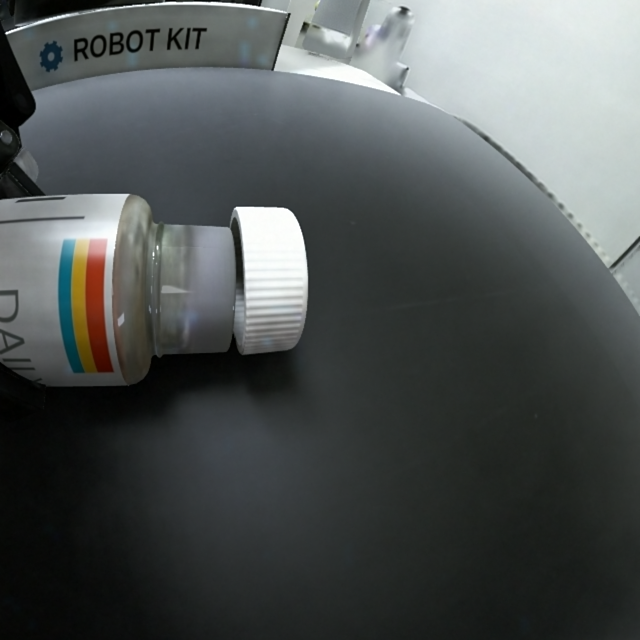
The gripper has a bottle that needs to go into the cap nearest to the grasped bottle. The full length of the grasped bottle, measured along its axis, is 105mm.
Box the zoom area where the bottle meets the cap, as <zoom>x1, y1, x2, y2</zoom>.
<zoom>0, 120, 330, 450</zoom>
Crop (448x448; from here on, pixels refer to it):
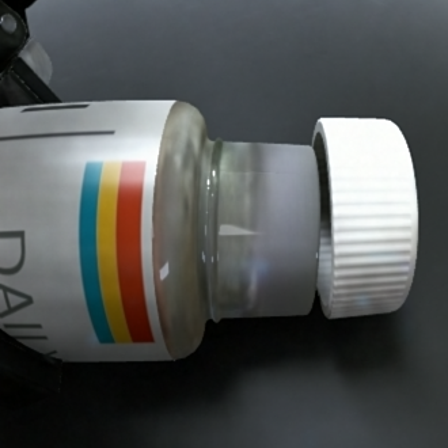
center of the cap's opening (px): [318, 218]
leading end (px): [303, 230]
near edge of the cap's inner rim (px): [331, 216]
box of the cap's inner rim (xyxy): [310, 131, 331, 305]
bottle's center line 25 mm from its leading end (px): [182, 230]
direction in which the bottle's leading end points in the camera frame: [0.89, -0.02, 0.45]
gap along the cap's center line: 0.003 m
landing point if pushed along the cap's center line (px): [317, 229]
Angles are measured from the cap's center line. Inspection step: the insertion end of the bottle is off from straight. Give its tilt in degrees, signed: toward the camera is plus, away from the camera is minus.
-5°
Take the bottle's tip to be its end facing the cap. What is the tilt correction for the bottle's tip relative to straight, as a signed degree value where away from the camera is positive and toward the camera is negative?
-5°
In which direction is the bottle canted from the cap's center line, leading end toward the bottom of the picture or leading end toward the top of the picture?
down
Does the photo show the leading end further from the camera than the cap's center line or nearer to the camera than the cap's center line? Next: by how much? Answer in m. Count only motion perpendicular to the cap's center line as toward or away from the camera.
Hard to tell from this view: probably between 0.002 m further and 0.012 m further. I'd look again from closer, or from another side.
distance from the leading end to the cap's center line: 0.004 m
